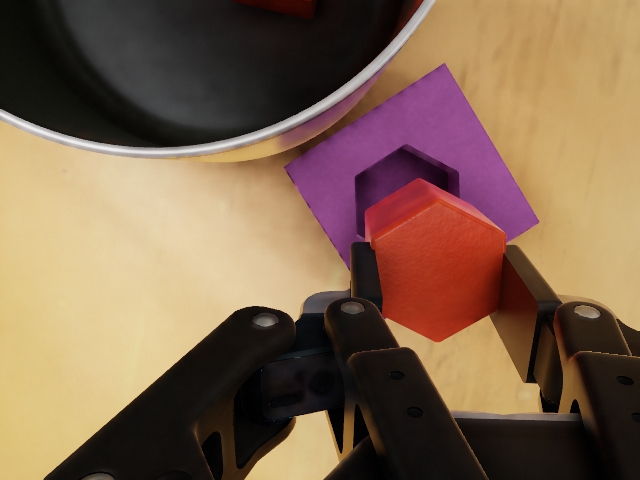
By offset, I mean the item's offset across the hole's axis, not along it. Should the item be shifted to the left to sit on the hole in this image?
Yes

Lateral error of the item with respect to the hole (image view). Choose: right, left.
Right

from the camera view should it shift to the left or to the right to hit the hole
to the left

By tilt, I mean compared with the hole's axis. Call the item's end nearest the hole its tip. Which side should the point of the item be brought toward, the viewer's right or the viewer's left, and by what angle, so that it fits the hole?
The viewer's left, 2.4°

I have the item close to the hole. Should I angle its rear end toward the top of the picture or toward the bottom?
Top

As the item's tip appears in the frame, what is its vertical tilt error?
Tip tilted up

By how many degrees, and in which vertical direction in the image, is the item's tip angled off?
8.6° up

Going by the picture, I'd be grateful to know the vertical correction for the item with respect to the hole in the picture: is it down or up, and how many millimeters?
Up, 11.1 mm

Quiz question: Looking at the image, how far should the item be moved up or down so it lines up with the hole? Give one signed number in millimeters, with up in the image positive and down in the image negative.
+11.1 mm
